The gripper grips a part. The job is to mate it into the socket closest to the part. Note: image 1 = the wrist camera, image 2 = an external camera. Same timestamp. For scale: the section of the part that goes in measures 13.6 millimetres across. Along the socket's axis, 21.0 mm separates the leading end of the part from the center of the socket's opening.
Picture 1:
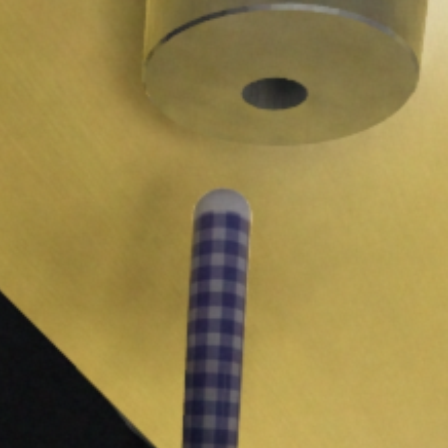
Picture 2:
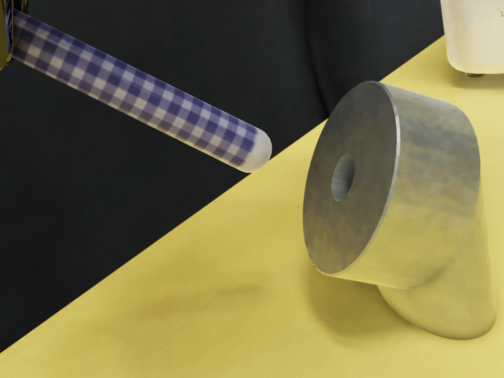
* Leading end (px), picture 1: (223, 192)
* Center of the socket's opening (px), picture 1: (274, 94)
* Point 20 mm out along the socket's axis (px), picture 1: (265, 187)
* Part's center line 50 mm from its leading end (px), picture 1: (210, 408)
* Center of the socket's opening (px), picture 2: (342, 177)
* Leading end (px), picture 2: (267, 159)
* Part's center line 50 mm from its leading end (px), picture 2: (114, 80)
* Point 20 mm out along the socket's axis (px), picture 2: (280, 162)
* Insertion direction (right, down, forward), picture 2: [0.94, 0.21, 0.27]
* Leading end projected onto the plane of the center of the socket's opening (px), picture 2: (330, 173)
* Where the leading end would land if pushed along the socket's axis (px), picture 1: (231, 97)

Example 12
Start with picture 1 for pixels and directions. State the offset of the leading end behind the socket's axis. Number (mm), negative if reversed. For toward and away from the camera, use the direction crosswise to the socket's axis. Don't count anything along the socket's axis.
1.8

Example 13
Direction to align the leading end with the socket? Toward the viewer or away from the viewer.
Toward

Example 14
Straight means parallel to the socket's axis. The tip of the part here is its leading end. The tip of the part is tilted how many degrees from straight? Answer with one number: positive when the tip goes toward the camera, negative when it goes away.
-13.5°

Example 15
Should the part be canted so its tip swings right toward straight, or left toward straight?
Right

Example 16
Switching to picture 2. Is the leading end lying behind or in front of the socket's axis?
Behind

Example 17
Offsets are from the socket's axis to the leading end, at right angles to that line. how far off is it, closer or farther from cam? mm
farther, 9.7 mm
